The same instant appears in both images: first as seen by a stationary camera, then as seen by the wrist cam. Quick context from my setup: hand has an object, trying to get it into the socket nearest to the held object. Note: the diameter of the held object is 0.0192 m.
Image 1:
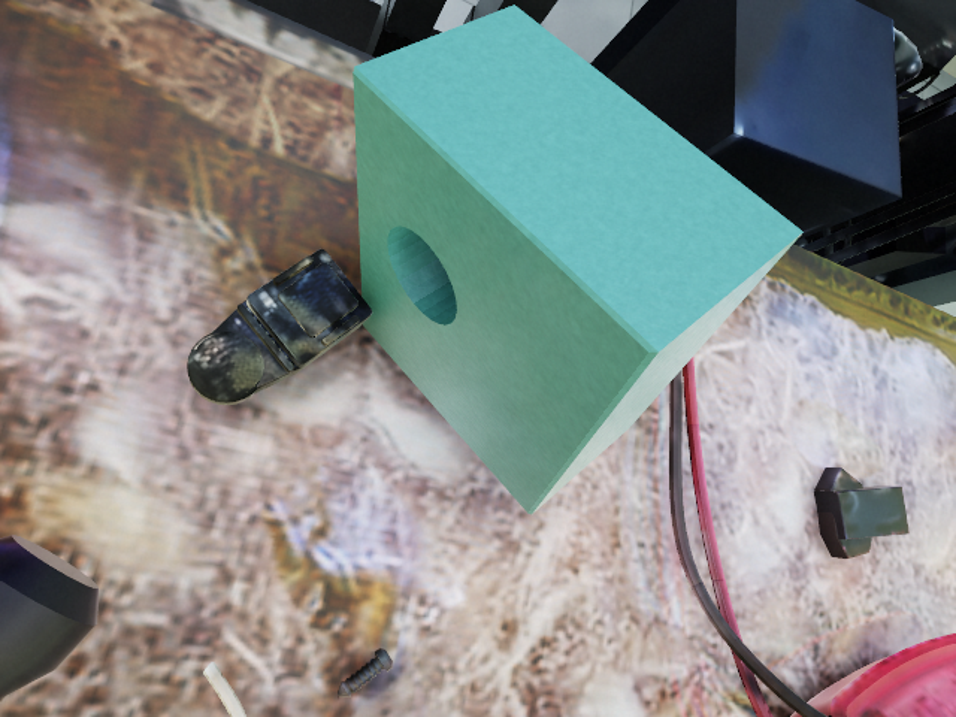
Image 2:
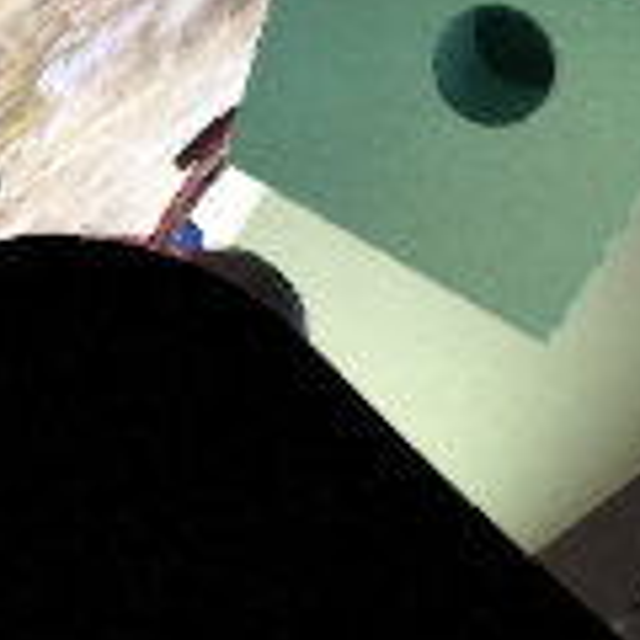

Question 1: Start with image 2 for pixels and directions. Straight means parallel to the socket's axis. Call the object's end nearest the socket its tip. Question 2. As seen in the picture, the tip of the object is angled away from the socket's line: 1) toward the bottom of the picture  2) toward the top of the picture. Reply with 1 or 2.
2

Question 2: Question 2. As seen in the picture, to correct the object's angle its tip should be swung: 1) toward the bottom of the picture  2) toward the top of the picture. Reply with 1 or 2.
1

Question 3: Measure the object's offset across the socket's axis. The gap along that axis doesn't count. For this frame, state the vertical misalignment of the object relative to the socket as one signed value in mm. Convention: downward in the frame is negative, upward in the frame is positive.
-7 mm

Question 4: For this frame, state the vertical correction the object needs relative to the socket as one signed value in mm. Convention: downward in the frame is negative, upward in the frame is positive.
+7 mm

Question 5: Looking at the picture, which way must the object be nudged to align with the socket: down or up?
Up

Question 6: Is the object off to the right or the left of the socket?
It's off to the left.

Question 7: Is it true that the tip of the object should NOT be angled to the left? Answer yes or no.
no

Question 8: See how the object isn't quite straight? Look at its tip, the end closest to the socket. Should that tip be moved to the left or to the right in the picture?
Left

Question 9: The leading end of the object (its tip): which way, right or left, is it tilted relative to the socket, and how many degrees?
Right, 8°
